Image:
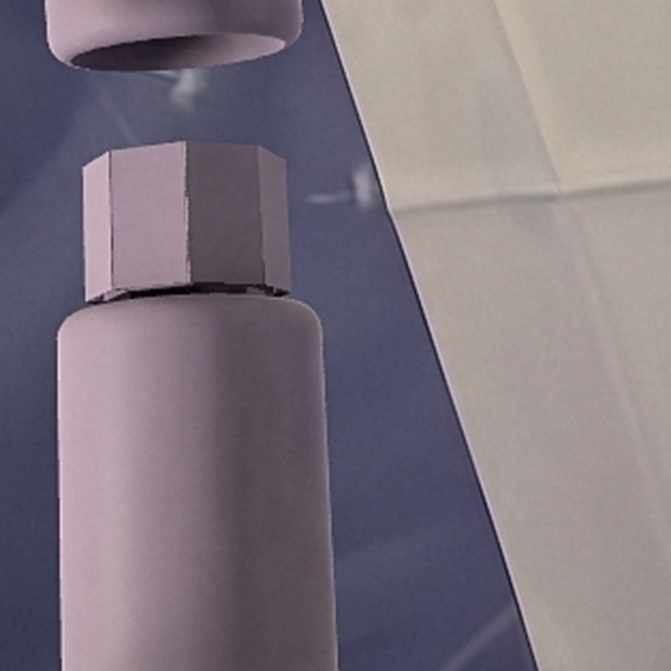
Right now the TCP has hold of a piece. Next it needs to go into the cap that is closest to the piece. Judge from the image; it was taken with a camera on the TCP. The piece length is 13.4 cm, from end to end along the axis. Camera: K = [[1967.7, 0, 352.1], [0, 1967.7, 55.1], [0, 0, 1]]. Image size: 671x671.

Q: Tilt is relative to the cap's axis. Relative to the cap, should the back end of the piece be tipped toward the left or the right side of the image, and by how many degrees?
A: Toward the right side, 3 degrees

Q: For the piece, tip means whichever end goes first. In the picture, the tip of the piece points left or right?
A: right

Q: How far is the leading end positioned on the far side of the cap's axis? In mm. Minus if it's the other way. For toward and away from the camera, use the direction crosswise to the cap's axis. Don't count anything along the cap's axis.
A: -0.6

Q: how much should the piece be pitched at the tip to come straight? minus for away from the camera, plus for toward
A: +7°

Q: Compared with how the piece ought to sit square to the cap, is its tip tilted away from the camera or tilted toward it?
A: Away from the camera

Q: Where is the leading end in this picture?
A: (184, 163)

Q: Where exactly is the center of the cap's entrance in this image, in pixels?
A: (178, 52)

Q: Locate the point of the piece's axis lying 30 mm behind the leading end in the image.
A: (196, 530)

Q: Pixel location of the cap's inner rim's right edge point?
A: (286, 43)

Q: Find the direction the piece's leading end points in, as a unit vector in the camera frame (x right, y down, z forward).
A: [-0.05, -0.96, 0.26]

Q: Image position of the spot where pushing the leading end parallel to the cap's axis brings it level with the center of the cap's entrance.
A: (175, 52)

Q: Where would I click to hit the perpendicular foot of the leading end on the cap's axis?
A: (187, 163)
